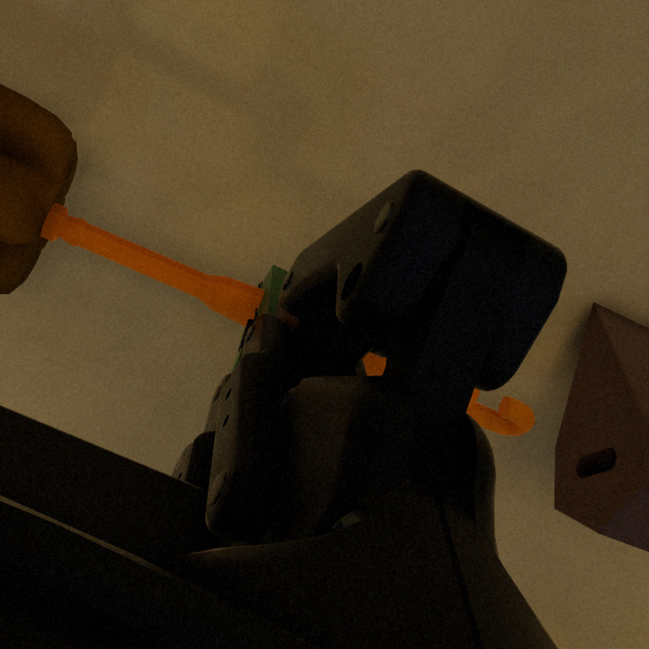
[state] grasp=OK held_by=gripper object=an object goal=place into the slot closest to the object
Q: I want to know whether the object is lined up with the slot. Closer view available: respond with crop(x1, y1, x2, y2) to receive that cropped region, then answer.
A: crop(399, 320, 649, 570)
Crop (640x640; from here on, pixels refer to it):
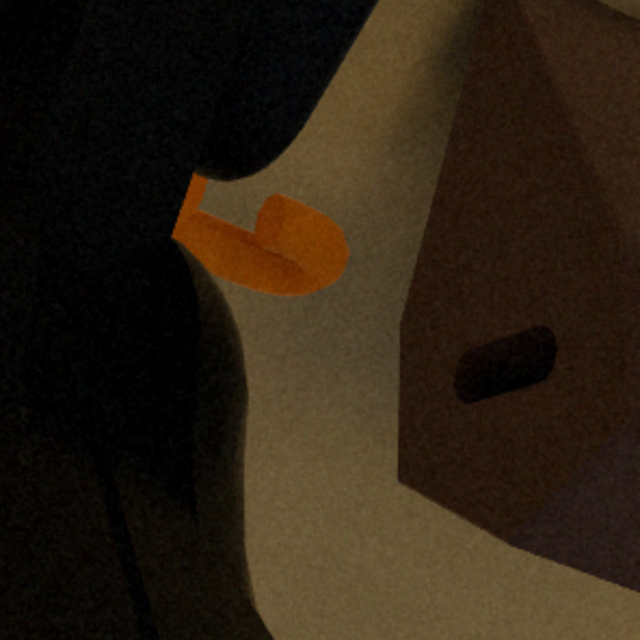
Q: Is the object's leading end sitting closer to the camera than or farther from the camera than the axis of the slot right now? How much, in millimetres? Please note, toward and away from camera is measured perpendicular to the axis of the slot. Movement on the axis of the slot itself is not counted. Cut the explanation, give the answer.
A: 1.5 mm farther
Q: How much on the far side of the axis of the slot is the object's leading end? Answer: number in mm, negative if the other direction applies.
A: 1.5
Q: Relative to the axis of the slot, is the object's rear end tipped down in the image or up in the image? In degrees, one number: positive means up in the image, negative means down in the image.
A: 1
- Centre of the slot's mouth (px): [503, 365]
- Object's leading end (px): [331, 273]
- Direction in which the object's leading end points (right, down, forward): [0.88, 0.39, 0.27]
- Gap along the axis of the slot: 27.1 mm
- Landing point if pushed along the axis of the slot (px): [503, 342]
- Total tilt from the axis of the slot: 2 degrees
